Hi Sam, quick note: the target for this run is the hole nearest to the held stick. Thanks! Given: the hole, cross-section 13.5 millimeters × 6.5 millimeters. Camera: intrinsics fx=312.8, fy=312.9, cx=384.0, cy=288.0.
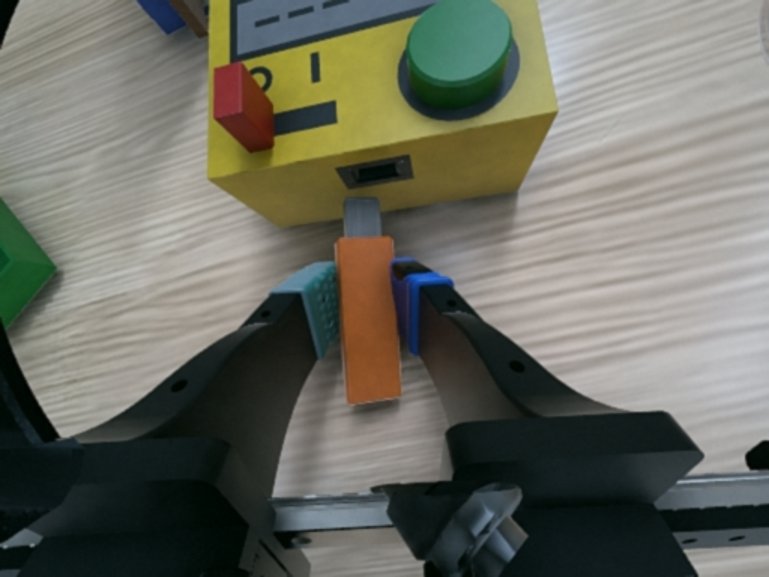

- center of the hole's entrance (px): (376,173)
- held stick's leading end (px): (360,198)
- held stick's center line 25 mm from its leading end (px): (365,269)
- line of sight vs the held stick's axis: 77°
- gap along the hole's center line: 4.6 mm
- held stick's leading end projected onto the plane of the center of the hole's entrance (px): (359,186)
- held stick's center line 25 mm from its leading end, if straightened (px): (366,267)
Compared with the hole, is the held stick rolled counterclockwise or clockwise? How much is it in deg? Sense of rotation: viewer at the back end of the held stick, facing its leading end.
23° clockwise
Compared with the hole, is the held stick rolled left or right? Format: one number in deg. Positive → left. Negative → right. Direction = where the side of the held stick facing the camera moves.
-23
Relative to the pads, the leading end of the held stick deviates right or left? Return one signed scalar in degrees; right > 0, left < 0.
0
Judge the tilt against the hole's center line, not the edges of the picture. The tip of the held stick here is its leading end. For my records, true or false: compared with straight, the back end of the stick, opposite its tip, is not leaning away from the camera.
False
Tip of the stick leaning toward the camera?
Yes
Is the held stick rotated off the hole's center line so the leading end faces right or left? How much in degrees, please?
1° right
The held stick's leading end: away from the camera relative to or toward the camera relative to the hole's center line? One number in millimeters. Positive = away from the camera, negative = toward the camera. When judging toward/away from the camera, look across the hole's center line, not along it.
7.8
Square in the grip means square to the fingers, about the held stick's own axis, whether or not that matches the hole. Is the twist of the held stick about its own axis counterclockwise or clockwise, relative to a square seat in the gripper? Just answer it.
clockwise
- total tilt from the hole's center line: 13°
